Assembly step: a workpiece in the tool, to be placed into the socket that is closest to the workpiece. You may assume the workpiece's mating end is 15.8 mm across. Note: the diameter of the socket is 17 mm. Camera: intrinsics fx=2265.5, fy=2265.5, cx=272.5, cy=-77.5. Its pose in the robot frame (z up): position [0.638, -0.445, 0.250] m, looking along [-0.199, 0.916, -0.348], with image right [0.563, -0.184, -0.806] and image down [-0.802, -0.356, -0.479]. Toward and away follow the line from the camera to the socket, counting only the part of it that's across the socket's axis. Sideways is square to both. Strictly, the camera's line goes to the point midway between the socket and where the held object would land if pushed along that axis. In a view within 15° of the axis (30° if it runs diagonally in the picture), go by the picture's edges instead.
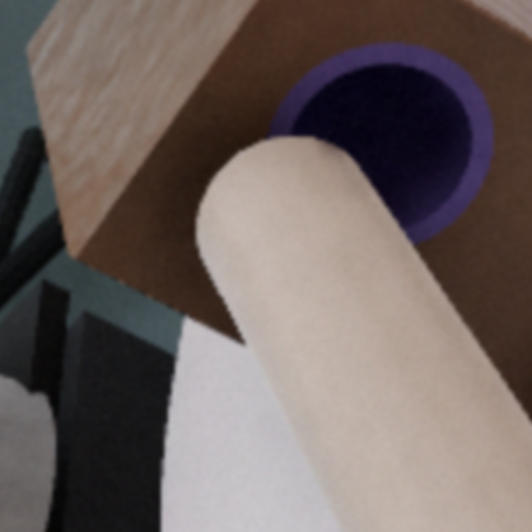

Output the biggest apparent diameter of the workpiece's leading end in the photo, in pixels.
173 px

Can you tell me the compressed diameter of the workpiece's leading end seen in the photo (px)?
143 px

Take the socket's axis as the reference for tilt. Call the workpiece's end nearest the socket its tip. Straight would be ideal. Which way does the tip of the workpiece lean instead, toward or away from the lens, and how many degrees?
Toward the lens, 4.1°

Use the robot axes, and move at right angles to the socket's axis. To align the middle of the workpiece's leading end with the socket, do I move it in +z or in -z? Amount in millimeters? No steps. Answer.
-z, 6.4 mm

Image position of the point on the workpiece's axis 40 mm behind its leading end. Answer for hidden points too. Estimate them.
[436, 477]

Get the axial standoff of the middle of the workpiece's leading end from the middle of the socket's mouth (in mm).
3.0 mm

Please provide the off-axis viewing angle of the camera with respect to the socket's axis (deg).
29.9°

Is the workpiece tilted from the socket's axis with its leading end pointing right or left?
left

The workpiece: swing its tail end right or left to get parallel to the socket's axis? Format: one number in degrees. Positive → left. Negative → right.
4.8

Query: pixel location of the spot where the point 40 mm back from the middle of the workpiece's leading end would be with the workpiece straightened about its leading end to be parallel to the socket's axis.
[380, 468]

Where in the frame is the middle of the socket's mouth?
[379, 150]

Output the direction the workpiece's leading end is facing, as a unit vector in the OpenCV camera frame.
[-0.29, -0.38, 0.88]

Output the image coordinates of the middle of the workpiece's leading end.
[277, 206]

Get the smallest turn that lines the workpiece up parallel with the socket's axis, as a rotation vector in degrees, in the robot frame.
[-6, 0, -2]

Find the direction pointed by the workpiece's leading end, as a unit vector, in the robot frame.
[-0.03, 0.99, 0.11]

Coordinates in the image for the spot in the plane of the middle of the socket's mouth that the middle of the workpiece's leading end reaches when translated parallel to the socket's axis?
[270, 190]

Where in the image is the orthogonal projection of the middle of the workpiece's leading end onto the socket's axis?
[387, 166]

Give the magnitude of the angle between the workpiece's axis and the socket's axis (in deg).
6.3°
